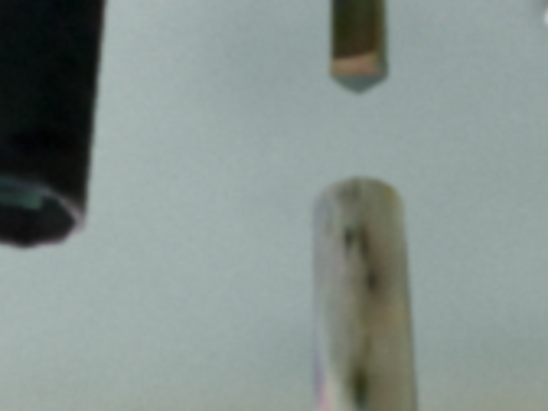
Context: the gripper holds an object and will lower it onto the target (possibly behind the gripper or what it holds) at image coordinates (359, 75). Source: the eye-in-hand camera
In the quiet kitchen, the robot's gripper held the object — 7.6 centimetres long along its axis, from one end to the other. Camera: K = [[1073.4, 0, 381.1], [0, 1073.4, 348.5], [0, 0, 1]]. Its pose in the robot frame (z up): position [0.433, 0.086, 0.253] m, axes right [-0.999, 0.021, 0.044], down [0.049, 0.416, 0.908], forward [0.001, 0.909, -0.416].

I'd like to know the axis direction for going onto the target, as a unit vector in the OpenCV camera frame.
[-0.04, -0.91, 0.42]

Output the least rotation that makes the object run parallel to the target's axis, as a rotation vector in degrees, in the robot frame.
[-10, 0, 0]

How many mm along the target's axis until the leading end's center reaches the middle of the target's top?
20.0 mm

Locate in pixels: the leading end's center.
(358, 209)

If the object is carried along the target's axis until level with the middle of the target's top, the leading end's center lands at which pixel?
(353, 90)

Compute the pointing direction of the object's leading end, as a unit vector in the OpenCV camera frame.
[-0.04, -0.82, 0.57]

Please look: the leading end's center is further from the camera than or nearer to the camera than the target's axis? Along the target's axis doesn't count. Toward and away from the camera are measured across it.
Further

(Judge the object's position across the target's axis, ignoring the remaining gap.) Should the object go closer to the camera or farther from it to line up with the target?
Closer

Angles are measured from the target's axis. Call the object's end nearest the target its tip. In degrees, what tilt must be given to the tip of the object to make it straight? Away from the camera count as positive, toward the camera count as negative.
-10°

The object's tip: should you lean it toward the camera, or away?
toward

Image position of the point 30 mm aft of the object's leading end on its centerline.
(365, 396)

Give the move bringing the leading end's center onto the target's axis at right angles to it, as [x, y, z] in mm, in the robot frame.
[-0.9, -3.1, 0.0]
